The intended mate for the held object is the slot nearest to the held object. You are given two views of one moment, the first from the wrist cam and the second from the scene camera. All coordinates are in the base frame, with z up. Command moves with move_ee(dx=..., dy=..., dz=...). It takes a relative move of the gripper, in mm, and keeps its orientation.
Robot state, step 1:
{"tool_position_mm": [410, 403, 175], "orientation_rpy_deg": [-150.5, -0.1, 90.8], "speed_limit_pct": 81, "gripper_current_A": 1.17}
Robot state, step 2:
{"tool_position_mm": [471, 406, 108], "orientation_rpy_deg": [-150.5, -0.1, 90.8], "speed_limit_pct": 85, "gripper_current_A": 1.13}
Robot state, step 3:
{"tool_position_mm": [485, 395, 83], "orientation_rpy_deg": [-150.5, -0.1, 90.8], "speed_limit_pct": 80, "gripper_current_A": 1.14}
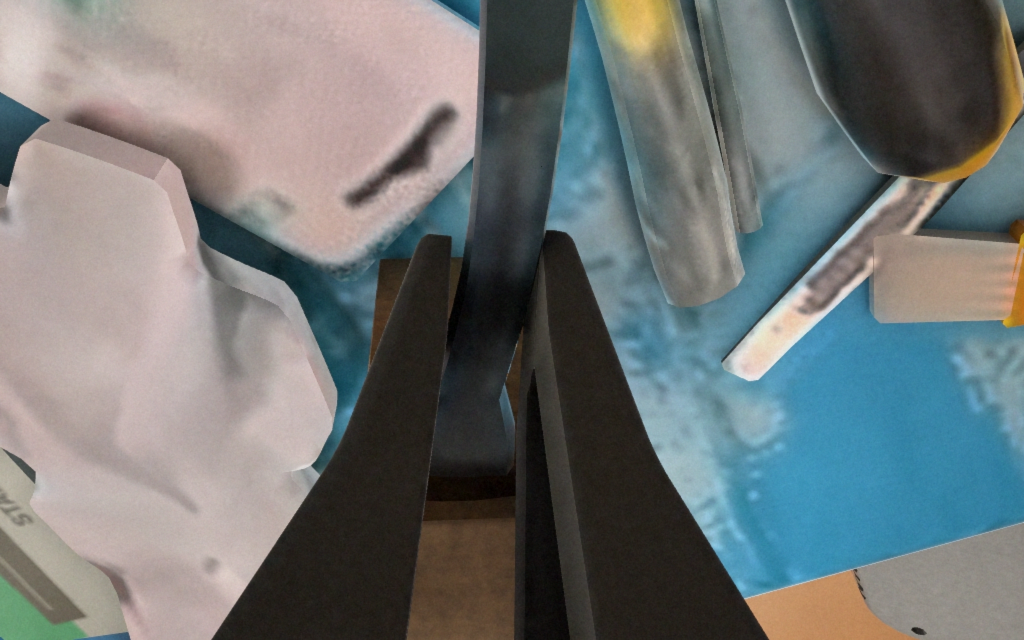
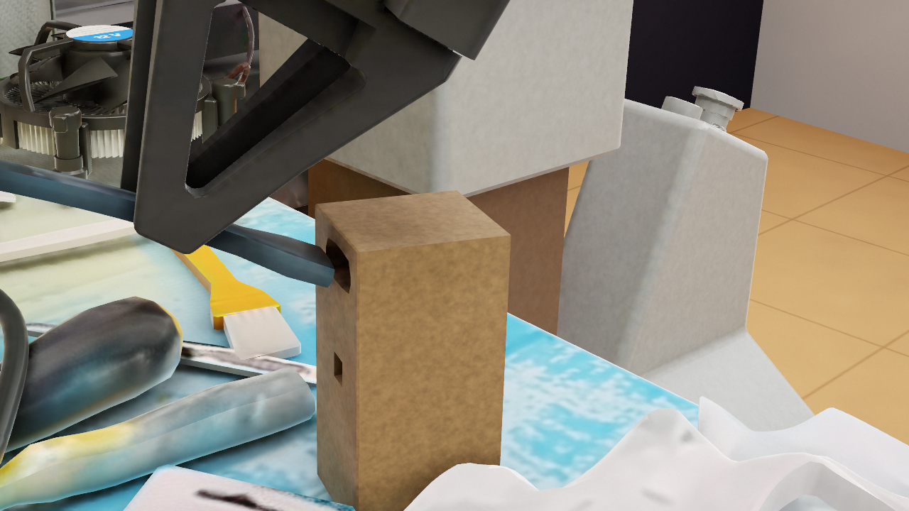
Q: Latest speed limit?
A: 80%
